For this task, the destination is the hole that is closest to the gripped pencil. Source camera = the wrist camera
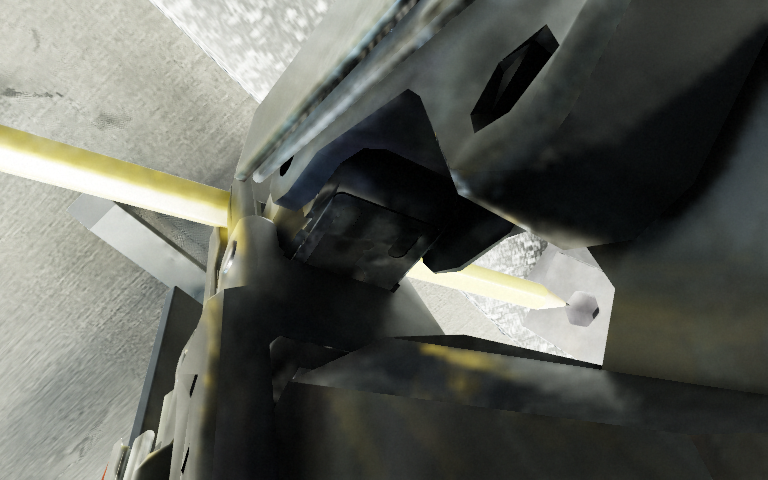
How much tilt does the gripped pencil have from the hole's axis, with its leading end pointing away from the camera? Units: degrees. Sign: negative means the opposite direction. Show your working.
If it were straight, the gripped pencil would be seen about 33° from end-on
It's seen about 40° from end-on
Its tail end leans 40 - 33 = 7° further from the camera, so its leading end points nearer to the camera
=> -7

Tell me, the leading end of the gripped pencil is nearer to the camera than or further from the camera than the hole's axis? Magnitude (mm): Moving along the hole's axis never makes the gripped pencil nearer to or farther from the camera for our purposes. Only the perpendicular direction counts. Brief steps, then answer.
Leading end at [570, 305], hole at [581, 308]
Gap along the axis ≈ 1.6 mm
Pushed straight in, it lands at [572, 306]
Its miss has a component of 9.0 px further from the camera
Scale that way ≈ 2.91 px/mm
Offset = 9.0 / 2.91 = 3.1 mm
=> Further, 3.1 mm
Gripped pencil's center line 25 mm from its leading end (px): [513, 290]
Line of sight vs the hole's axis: 32°
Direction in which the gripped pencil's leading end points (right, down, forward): [0.82, 0.24, 0.52]
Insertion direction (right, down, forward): [0.75, 0.24, 0.61]
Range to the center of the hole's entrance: 18.3 cm
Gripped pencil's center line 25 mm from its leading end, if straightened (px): [521, 290]
